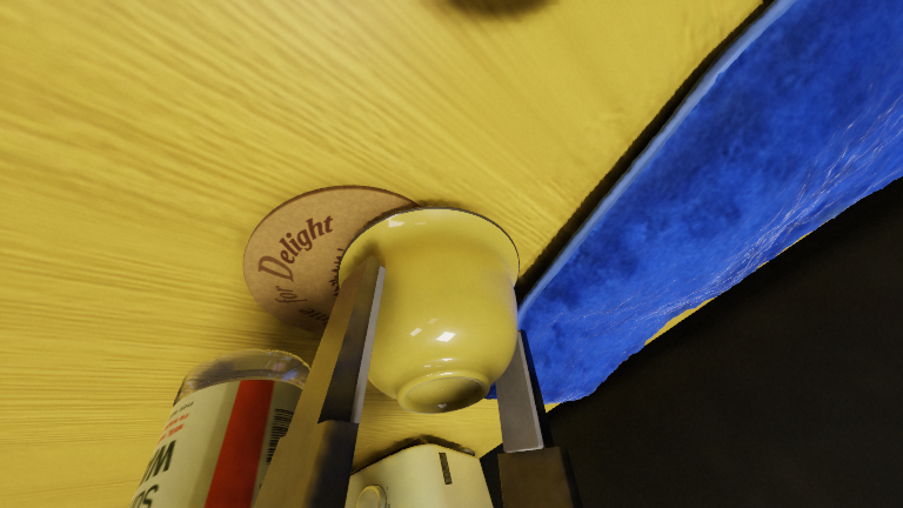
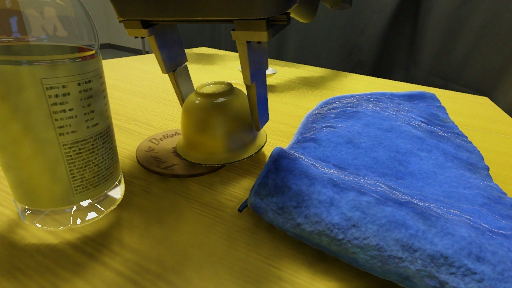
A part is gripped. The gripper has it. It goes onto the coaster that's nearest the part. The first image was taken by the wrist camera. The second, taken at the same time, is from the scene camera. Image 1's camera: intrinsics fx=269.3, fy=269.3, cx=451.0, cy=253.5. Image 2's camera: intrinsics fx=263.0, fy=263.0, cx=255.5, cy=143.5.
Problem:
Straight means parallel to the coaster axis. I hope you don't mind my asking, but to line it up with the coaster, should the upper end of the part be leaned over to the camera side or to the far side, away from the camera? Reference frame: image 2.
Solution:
Far side
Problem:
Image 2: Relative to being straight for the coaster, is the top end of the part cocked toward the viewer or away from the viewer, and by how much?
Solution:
Toward the viewer, 2°
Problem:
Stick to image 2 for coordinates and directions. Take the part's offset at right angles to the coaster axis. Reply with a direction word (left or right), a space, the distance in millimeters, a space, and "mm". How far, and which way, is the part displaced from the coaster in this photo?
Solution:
right 34.9 mm
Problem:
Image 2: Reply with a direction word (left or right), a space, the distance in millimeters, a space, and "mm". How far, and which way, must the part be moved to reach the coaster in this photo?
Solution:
left 34.9 mm
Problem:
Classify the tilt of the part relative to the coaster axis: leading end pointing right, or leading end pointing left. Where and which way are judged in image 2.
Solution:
right
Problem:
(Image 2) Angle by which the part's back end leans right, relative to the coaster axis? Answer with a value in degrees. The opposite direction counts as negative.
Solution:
-9
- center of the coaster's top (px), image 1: [359, 277]
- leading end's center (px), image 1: [432, 282]
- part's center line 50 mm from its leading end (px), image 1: [443, 380]
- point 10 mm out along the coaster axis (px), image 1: [360, 291]
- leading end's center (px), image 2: [222, 140]
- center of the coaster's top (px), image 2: [186, 147]
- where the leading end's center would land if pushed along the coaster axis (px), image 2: [221, 148]
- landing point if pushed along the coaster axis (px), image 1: [427, 269]
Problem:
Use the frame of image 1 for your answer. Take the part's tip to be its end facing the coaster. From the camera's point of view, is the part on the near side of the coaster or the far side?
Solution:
The far side.
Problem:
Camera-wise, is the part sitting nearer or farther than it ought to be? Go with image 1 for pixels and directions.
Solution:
farther
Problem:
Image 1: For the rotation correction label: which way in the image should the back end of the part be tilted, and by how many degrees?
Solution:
Right, 9°
